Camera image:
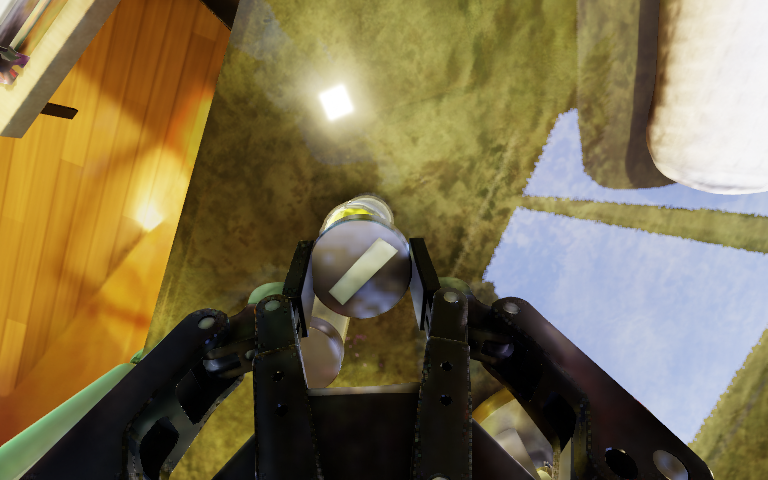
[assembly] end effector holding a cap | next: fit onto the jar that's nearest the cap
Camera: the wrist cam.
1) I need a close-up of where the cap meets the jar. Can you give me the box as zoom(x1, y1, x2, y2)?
zoom(300, 170, 470, 340)
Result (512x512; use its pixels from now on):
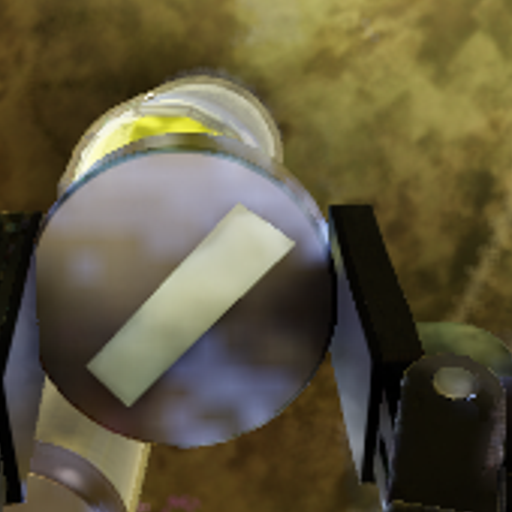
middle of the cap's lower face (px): [188, 277]
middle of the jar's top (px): [162, 212]
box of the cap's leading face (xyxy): [39, 131, 334, 414]
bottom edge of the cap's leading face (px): [189, 415]
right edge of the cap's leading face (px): [335, 276]
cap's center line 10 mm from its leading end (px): [185, 296]
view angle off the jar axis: 12 degrees
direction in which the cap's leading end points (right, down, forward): [-0.03, -0.20, 0.98]
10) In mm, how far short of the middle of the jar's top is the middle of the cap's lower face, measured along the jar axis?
Hard to tell from nearly end-on: roughly 18 to 37 mm. A side view would settle it.
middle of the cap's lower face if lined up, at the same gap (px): [143, 250]
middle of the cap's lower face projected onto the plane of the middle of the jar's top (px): [199, 235]
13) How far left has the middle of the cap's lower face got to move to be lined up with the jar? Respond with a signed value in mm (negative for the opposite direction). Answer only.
6.8
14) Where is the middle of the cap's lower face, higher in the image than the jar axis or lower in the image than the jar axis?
lower
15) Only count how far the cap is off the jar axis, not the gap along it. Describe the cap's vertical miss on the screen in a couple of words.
Too far down
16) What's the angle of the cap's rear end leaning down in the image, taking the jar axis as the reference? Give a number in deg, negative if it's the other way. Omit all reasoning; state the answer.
1
